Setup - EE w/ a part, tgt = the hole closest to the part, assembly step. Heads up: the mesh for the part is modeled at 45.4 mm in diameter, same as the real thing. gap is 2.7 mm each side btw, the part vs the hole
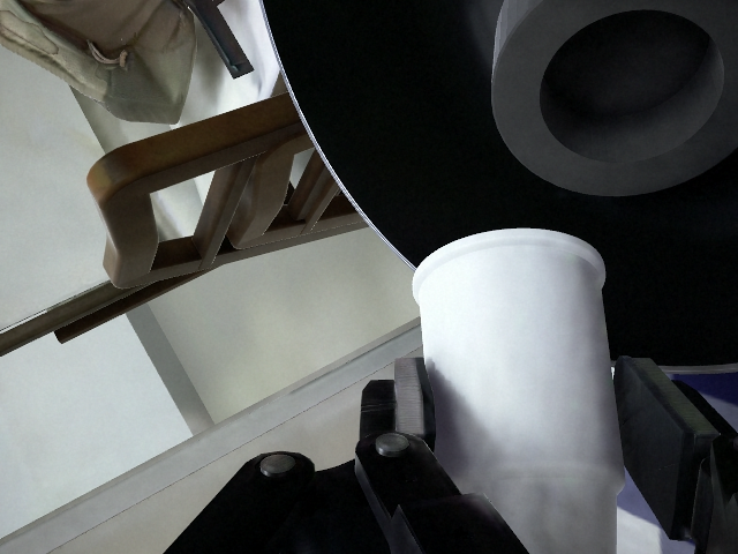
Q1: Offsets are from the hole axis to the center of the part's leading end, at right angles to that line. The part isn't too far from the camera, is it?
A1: Yes, it is.

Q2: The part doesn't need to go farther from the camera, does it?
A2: No, it doesn't.

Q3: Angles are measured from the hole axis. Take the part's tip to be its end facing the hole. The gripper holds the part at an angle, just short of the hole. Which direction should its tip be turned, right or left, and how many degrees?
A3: Right, 5.3 degrees

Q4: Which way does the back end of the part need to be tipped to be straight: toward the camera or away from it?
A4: The back end needs to be tipped toward the camera.

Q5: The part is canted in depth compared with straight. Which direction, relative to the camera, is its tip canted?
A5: Toward the camera

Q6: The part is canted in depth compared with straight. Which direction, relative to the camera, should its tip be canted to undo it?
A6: Away from the camera

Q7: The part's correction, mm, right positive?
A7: 33.4 mm

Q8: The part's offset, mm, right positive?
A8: -33.4 mm

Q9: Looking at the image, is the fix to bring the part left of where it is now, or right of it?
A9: The fix is to bring it right.
